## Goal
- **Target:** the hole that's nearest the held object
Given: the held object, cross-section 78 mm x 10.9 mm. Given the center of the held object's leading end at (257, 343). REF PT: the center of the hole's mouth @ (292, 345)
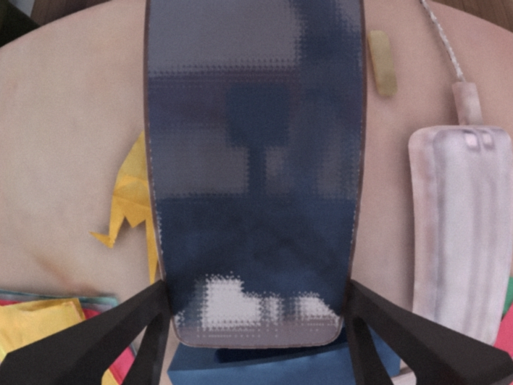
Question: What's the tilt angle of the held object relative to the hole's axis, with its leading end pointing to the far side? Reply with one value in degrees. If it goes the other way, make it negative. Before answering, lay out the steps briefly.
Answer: If it were straight, the held object would be seen about 54° from end-on
It's seen about 44° from end-on
Its tail end leans 54 - 44 = 10° to the near side, so its leading end points to the far side
So: +10
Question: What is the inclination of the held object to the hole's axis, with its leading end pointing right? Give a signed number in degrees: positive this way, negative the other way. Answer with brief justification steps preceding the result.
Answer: Leading end at (257, 343)
50 mm back along its center line: (256, 251)
If it were straight, that would be at (235, 245)
The difference has a component of 20.3 px right
At about 2.49 px/mm, that's 20.3 / 2.49 = 8.2 mm
Its tail end leans asin(8.2 / 50) = 9° that way, so its leading end points left
So: -9
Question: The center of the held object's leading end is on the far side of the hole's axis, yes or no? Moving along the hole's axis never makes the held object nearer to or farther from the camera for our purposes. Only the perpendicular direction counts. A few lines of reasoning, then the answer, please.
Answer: Leading end at (257, 343), hole at (292, 345)
Gap along the axis ≈ 7.7 mm
Pushed straight in, it lands at (260, 354)
Its miss has a component of 2.8 px to the near side
Scale that way ≈ 1.19 px/mm
Offset = 2.8 / 1.19 = 2.4 mm
So: no
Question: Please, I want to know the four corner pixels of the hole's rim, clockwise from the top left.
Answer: (215, 348), (364, 321), (373, 335), (212, 364)
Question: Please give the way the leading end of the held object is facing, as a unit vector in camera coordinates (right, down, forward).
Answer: [0.00, 0.95, 0.31]
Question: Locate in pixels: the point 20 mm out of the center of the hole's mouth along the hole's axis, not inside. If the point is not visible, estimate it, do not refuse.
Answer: (286, 313)
